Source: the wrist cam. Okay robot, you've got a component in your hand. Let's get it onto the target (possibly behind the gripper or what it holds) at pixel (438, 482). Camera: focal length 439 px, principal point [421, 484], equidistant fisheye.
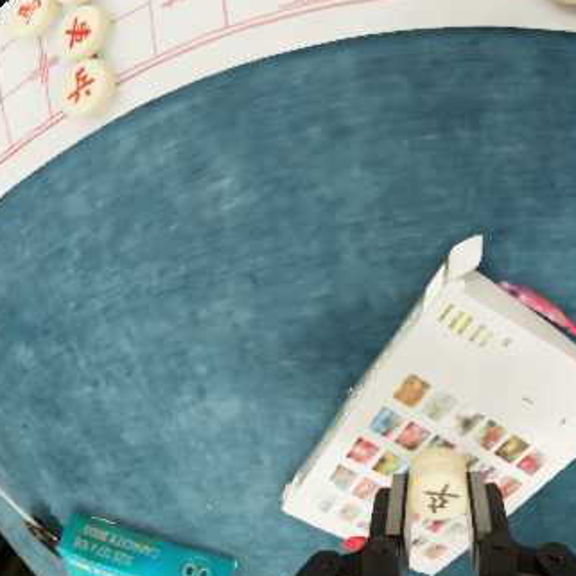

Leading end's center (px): [438, 484]
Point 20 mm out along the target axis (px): [438, 514]
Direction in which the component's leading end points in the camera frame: [0.02, -0.60, 0.80]
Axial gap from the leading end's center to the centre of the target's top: 2.0 mm
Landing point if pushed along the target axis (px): [437, 481]
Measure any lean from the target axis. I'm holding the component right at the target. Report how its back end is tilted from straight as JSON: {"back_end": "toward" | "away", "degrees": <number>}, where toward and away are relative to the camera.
{"back_end": "toward", "degrees": 5}
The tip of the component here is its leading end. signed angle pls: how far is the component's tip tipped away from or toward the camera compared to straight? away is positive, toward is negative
+5°
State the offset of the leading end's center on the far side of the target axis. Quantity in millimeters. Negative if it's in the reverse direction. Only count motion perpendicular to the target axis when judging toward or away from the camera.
-0.5
